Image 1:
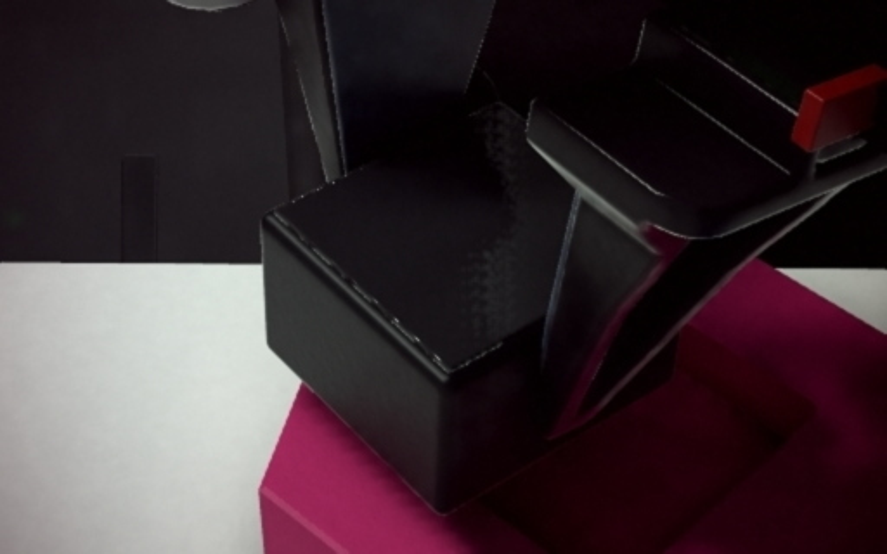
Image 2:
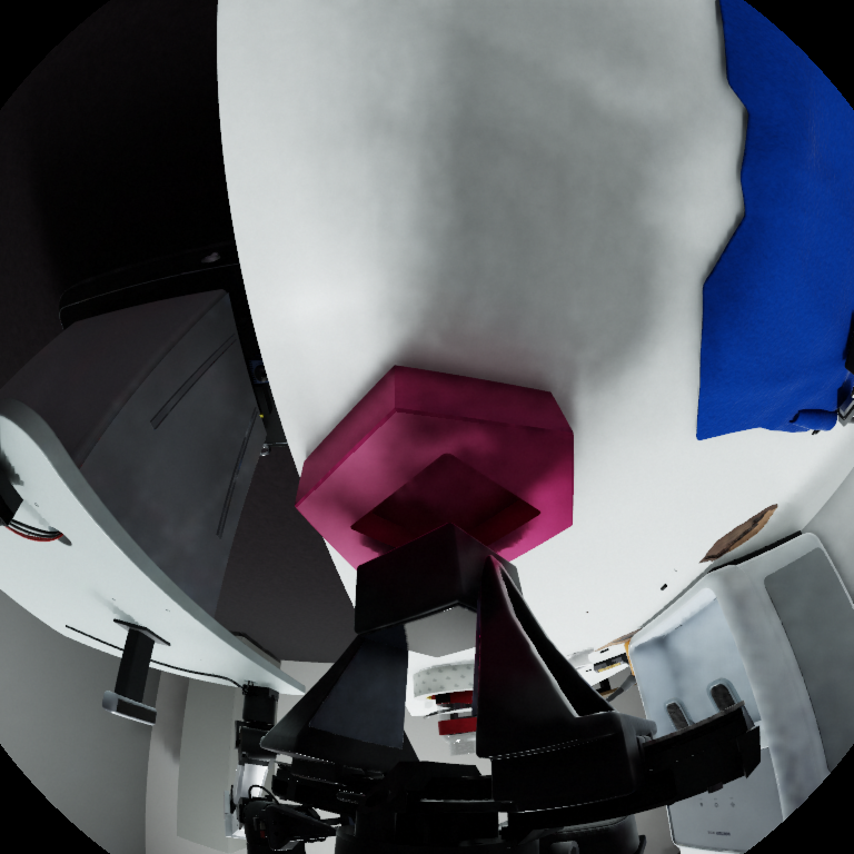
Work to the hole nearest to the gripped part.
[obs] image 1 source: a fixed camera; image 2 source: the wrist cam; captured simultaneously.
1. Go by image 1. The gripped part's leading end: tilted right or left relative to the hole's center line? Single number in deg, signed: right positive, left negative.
-1
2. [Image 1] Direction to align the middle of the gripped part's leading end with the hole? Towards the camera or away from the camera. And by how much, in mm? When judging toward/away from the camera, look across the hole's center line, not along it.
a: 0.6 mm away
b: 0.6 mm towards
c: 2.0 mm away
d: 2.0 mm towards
d
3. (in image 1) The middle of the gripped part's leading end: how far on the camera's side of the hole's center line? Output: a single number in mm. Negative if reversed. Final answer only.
-2.0
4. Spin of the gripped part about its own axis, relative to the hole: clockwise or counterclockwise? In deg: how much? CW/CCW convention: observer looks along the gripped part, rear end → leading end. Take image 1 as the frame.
8° clockwise
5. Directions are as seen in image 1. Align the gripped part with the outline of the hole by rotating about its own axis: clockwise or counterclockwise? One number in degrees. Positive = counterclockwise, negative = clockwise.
8
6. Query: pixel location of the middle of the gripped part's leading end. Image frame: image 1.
(468, 364)
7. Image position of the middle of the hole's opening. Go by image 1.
(596, 414)
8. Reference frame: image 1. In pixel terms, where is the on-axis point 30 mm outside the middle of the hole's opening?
(608, 285)
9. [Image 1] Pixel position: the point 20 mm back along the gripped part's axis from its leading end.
(473, 276)
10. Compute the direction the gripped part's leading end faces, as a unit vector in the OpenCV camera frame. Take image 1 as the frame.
[-0.03, 0.73, 0.68]
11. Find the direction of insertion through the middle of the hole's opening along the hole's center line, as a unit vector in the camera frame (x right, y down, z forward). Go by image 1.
[-0.01, 0.72, 0.69]
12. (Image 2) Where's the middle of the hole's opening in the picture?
(447, 522)
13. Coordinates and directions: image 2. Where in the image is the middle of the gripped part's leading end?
(439, 567)
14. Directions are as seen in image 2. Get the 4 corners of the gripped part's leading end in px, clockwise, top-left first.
(355, 564), (450, 518), (517, 565), (431, 600)
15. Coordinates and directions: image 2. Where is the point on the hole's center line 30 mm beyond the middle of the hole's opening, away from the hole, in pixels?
(457, 593)
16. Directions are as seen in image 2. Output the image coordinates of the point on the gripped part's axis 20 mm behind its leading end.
(443, 611)
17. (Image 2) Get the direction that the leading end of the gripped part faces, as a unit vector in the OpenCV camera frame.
[-0.06, -0.63, 0.77]
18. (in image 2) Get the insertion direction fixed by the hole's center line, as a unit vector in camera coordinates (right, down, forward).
[-0.07, -0.65, 0.76]
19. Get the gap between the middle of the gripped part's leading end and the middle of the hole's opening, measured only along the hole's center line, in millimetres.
8.1
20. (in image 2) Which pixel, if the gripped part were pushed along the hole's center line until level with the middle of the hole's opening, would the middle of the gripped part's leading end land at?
(437, 550)
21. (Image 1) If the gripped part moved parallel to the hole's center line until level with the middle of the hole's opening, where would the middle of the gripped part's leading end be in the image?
(468, 397)
